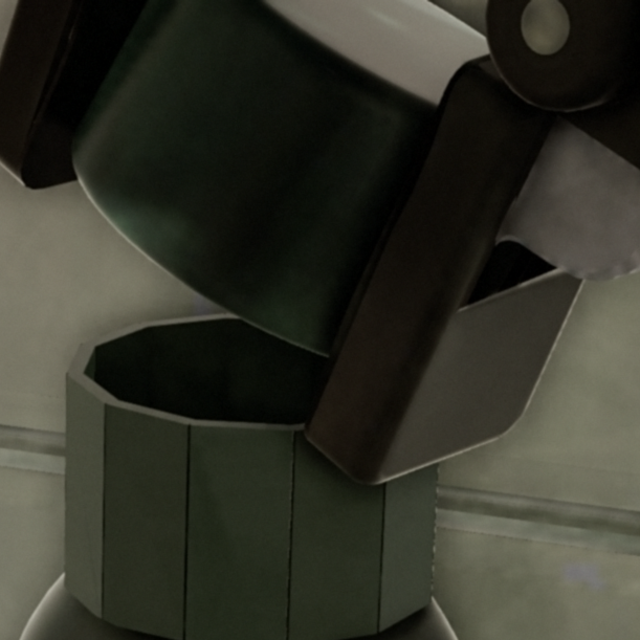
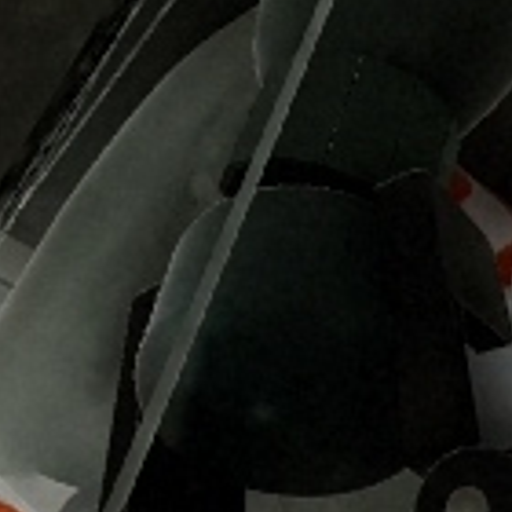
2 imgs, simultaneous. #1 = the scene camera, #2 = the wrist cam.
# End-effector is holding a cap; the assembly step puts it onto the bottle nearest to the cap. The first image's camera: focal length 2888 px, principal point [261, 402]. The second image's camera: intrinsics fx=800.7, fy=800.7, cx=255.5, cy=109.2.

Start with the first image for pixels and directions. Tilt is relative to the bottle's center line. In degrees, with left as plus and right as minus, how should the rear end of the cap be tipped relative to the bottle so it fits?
+27°
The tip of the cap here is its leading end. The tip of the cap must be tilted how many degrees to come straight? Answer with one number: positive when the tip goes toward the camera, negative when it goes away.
+6°
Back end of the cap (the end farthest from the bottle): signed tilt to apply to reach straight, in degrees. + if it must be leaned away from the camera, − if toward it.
6°
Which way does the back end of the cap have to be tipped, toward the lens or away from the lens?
Away from the lens
